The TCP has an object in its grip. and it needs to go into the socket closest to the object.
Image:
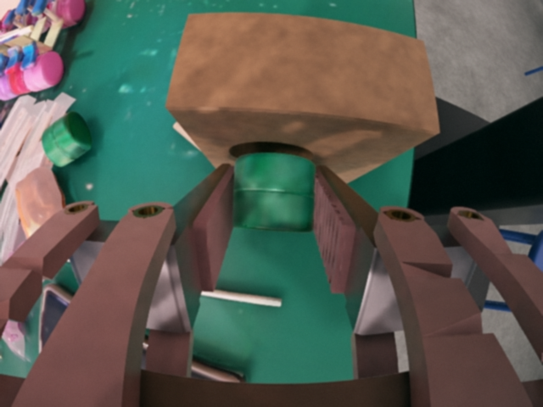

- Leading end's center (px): [275, 162]
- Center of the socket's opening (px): [271, 154]
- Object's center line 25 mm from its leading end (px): [271, 226]
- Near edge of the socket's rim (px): [271, 141]
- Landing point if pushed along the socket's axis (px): [276, 155]
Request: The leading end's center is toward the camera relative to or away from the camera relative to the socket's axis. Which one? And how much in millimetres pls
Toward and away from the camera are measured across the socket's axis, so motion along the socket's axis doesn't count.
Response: 0.0 mm
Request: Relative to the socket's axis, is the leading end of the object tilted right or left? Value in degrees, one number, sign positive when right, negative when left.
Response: 0
